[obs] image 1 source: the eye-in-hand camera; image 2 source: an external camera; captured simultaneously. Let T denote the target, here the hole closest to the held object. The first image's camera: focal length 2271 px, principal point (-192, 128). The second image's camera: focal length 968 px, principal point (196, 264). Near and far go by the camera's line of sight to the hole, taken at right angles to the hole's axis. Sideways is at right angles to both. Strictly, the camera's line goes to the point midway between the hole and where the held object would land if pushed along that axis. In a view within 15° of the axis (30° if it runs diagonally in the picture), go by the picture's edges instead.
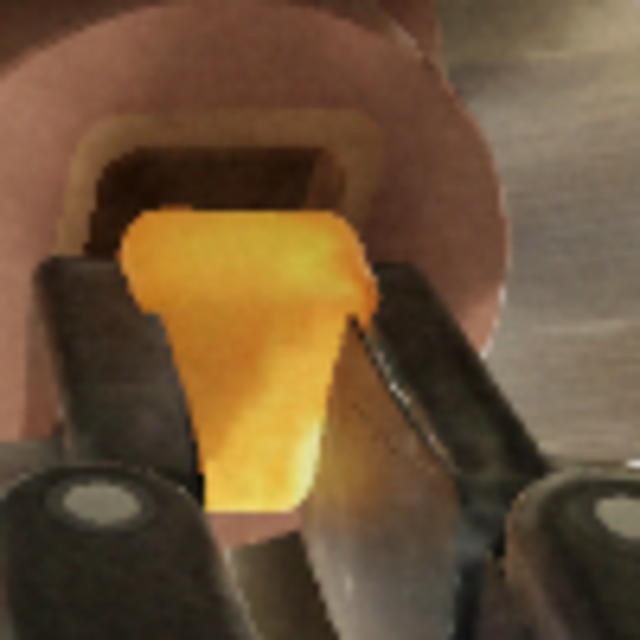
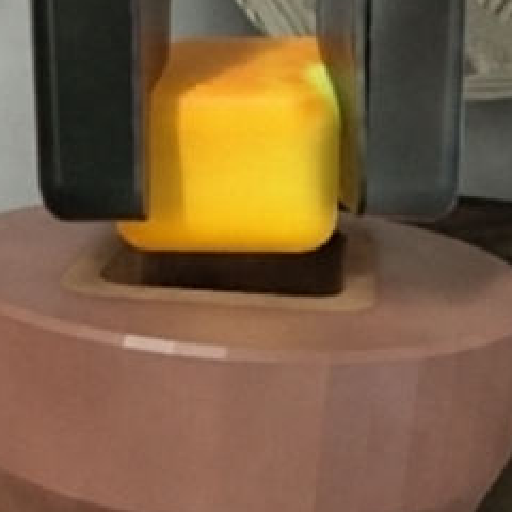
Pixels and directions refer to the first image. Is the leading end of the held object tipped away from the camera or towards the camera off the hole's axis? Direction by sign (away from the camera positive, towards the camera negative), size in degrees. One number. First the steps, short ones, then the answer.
If it were straight, the held object would be seen about 31° from end-on
It's seen about 39° from end-on
Its rear end leans 39 - 31 = 8° away from the camera, so its leading end points towards the camera
So: -8
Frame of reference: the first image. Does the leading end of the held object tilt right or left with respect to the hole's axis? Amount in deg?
Right, 9 degrees
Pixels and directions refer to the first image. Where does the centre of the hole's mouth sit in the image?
(199, 290)
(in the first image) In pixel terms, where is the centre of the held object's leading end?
(211, 311)
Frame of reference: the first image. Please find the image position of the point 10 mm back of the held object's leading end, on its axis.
(229, 400)
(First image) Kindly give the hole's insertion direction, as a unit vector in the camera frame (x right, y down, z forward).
[-0.06, -0.39, 0.92]
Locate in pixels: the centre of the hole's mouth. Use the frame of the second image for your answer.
(236, 252)
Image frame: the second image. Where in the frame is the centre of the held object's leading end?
(240, 209)
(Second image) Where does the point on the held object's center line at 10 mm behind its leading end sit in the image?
(241, 89)
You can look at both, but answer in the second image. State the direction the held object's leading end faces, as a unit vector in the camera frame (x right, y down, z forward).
[0.02, 0.90, 0.43]
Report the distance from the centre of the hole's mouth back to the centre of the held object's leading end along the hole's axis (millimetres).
3.6 mm
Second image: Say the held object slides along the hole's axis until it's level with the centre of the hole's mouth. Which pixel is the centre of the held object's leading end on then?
(237, 252)
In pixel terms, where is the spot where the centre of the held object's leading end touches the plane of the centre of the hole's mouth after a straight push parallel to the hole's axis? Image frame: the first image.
(200, 289)
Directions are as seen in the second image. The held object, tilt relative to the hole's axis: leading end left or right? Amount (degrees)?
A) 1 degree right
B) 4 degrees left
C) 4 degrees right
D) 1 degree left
C
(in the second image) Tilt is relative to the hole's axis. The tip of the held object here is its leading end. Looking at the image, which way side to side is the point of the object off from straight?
Right
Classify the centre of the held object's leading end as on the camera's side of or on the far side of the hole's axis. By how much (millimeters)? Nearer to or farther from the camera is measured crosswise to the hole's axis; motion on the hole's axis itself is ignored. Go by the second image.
Far side, 0.1 mm
